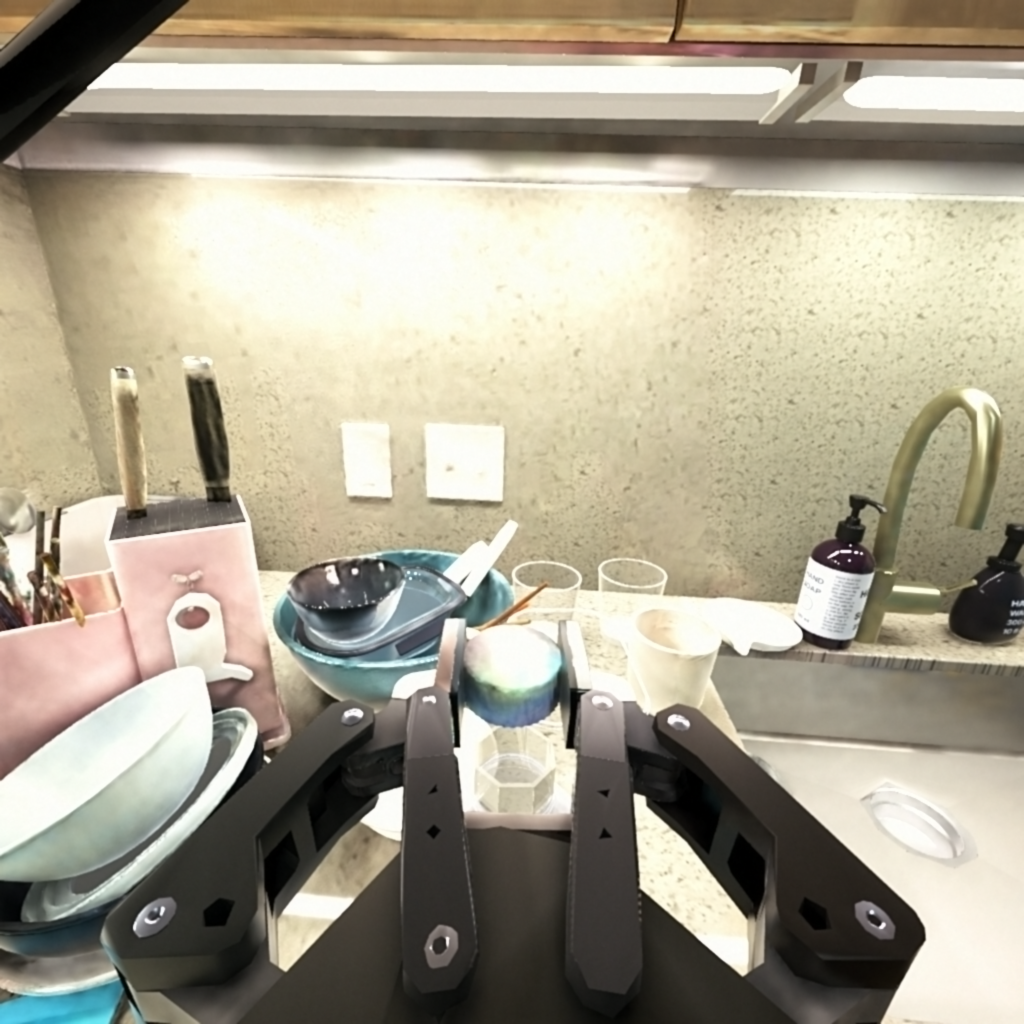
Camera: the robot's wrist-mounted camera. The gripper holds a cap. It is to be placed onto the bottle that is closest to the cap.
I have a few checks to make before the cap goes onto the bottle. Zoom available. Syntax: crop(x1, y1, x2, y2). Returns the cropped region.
crop(410, 640, 610, 840)
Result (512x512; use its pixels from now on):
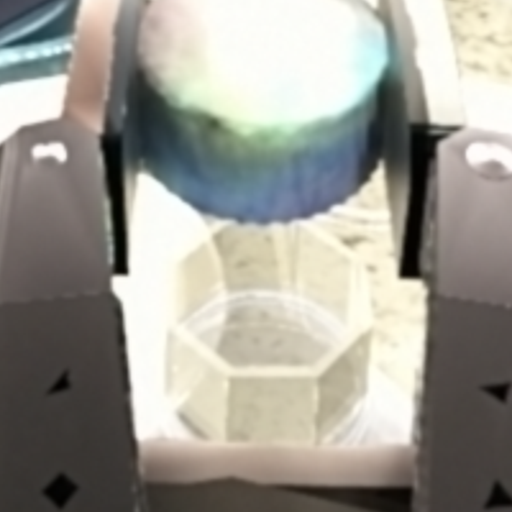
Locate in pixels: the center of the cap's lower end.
(259, 126)
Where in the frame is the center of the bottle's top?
(267, 289)
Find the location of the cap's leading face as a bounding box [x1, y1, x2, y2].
[133, 42, 386, 227]
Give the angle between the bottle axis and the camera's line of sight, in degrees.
45°
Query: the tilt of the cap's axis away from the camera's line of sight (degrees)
47°
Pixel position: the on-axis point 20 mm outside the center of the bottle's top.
(273, 165)
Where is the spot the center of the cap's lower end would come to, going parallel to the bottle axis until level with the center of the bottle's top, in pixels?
(255, 236)
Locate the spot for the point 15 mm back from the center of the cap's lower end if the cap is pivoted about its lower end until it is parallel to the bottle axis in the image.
(264, 30)
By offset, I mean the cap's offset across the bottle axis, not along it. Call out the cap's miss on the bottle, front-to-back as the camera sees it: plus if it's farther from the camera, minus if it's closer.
+9 mm
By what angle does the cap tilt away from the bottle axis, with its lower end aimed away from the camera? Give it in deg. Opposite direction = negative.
+4
